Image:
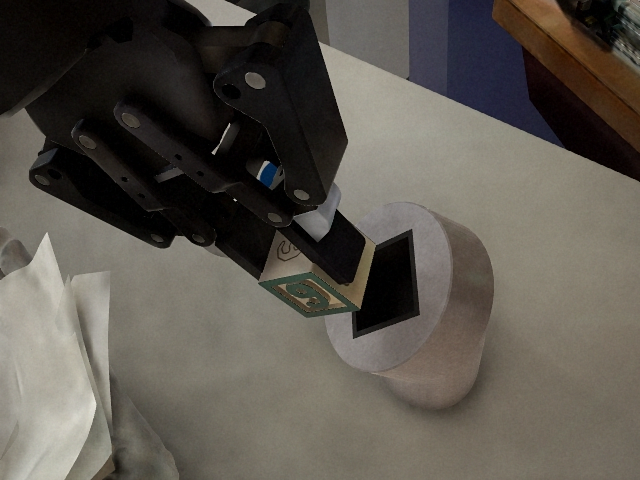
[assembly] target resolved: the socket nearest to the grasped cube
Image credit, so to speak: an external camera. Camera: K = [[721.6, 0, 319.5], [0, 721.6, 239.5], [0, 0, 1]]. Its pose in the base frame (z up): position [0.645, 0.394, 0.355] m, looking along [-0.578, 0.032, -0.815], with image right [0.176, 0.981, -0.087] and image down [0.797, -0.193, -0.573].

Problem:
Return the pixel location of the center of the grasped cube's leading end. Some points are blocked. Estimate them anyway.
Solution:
(341, 282)

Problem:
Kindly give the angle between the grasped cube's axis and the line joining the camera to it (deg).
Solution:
51.8°

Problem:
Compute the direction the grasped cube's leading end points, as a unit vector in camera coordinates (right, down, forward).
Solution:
[0.64, 0.52, 0.57]

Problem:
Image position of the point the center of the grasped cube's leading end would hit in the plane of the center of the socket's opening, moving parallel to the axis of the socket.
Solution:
(378, 294)

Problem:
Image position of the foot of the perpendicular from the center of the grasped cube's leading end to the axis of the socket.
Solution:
(345, 271)

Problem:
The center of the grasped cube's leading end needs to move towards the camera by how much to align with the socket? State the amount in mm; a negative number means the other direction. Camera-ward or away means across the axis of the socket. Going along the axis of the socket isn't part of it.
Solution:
0

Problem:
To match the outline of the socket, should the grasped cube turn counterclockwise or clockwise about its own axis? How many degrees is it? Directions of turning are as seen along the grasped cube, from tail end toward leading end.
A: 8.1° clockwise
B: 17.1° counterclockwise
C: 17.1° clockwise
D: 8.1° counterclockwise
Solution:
D

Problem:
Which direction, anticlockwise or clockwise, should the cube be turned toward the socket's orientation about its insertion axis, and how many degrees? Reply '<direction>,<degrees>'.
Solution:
anticlockwise,8.1

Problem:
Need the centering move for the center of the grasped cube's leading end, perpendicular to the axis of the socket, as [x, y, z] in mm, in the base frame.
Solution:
[-3.0, 2.4, 2.3]

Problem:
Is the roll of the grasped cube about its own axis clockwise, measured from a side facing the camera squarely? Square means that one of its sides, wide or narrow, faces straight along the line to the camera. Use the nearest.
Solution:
No

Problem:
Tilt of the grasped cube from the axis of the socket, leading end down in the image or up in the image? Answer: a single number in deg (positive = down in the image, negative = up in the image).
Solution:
+15.0

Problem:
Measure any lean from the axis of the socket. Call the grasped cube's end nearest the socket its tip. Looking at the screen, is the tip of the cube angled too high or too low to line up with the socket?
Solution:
Too low
